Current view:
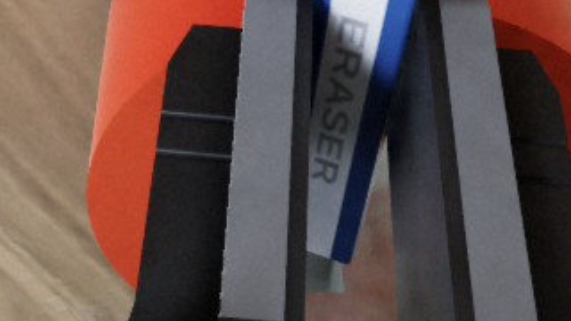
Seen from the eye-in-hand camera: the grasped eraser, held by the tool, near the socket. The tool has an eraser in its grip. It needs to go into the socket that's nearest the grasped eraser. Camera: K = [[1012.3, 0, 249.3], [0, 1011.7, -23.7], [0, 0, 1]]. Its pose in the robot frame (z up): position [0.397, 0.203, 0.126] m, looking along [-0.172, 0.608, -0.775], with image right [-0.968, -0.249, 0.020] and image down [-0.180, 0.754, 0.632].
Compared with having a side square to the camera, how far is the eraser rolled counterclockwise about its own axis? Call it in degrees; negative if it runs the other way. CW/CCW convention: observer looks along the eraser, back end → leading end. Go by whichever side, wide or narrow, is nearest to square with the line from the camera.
-8
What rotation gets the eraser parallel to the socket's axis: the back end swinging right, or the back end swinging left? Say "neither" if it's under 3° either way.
neither
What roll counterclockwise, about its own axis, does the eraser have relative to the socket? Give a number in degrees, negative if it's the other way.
-21
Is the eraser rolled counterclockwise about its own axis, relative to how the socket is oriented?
no
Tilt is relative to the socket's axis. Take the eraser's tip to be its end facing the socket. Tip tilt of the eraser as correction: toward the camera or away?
As correction, the tip should be tilted 2° toward the camera.
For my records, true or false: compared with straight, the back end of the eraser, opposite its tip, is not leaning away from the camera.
True
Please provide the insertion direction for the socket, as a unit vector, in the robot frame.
[-0.17, 0.99, 0.00]
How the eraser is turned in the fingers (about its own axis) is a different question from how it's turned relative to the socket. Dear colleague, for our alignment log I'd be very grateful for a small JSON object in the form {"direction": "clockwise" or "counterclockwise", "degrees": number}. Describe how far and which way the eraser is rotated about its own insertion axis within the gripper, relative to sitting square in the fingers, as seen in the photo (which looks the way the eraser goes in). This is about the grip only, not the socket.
{"direction": "clockwise", "degrees": 18}
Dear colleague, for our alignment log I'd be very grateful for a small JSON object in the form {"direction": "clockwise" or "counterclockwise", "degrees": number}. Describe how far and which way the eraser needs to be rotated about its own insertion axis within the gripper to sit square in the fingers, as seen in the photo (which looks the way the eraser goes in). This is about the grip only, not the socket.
{"direction": "counterclockwise", "degrees": 18}
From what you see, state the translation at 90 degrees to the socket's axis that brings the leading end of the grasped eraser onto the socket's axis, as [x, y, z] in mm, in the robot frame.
[1.5, 0.3, 0.0]
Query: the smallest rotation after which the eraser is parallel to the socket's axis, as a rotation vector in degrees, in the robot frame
[2, 0, 0]
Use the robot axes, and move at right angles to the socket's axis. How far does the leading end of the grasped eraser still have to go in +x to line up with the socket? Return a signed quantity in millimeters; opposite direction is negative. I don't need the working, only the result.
1.5
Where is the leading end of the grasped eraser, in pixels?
(310, 228)
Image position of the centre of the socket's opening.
(292, 264)
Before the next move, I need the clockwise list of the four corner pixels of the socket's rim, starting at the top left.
(242, 236), (339, 240), (344, 292), (242, 289)
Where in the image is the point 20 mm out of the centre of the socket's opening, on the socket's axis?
(310, 165)
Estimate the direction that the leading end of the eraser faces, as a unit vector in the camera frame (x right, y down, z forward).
[-0.07, 0.75, 0.66]
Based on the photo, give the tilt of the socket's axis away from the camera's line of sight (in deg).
36°
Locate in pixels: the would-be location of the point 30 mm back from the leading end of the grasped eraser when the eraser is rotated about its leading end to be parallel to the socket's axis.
(343, 59)
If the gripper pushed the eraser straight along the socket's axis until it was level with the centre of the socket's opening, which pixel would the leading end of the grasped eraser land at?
(303, 264)
